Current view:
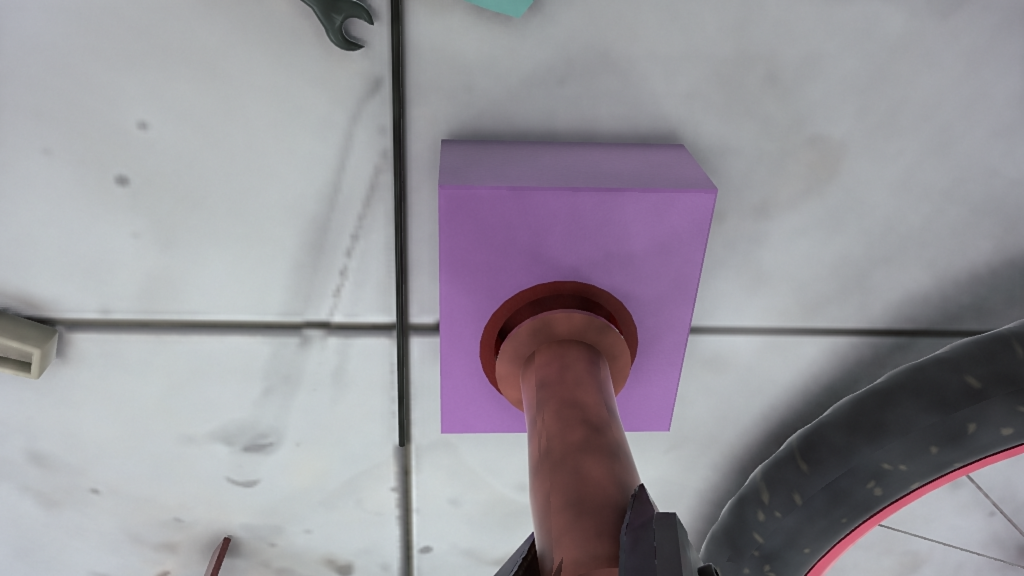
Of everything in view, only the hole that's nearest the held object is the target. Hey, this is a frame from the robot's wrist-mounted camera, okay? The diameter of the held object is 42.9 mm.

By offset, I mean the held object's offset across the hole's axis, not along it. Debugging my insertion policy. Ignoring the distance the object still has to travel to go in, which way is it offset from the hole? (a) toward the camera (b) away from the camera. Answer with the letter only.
a
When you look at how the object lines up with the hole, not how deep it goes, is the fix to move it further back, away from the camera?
Yes
